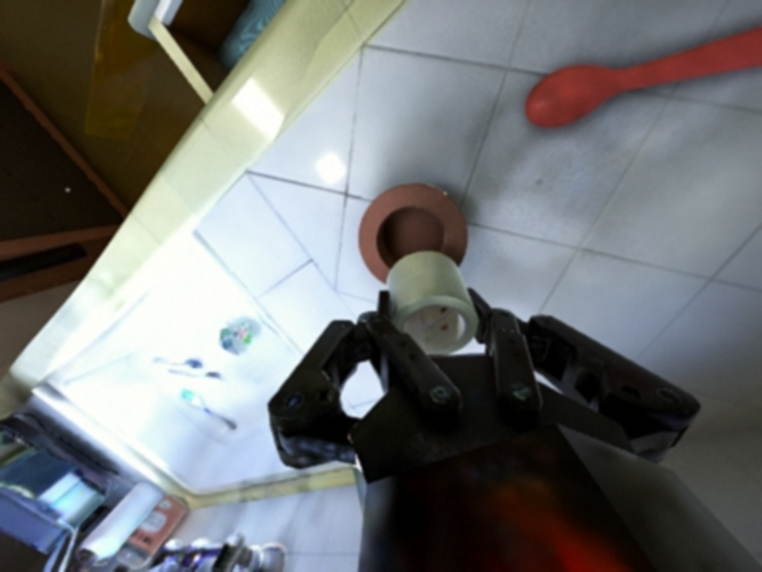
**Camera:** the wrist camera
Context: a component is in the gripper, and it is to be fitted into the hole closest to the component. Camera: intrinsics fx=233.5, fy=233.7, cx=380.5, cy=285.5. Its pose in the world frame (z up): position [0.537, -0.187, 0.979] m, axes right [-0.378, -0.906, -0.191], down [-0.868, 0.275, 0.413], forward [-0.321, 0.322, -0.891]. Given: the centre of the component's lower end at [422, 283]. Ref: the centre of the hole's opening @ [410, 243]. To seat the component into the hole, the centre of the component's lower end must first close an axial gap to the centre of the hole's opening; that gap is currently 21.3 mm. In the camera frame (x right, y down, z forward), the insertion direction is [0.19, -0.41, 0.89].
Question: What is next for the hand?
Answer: Tilt the component's back end 12° left and 12° to the near side, pivoting on its leading end. Move the component 15.0 mm left and 24.1 mm to the near side. Then guide it straight in.
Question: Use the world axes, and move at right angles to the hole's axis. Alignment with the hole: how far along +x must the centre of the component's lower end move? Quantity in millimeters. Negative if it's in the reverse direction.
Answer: 28.3
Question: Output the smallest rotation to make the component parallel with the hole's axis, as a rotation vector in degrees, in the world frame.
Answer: [-5, 16, 0]
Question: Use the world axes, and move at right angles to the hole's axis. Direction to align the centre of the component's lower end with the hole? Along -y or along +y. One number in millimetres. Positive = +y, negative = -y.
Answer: 1.8
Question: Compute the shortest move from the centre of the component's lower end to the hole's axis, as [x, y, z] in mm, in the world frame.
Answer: [28.3, 1.8, 0.0]
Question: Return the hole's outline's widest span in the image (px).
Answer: 70
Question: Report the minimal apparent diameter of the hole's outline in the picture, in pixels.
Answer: 69
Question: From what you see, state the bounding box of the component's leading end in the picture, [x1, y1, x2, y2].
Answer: [386, 250, 459, 309]
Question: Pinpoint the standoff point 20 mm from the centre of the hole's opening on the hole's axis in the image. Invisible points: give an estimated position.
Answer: [408, 249]
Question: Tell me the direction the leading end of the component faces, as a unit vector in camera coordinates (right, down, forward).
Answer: [0.01, -0.62, 0.79]
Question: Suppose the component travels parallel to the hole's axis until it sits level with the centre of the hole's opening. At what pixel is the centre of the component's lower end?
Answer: [423, 273]
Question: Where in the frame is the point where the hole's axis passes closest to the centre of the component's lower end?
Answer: [408, 250]
